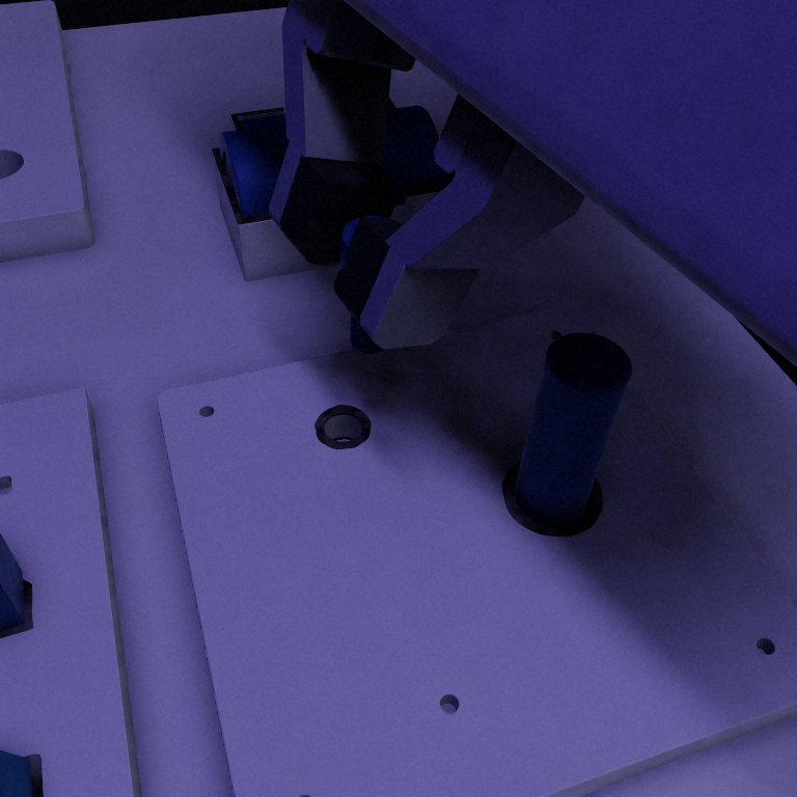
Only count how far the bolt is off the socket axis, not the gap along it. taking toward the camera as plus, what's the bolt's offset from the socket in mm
-3.5 mm
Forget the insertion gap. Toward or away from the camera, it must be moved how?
Toward the camera
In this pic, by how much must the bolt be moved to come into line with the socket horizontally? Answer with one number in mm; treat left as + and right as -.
+5.8 mm
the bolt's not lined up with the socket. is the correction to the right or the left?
to the left
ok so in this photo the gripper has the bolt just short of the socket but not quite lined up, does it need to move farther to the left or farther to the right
farther to the left
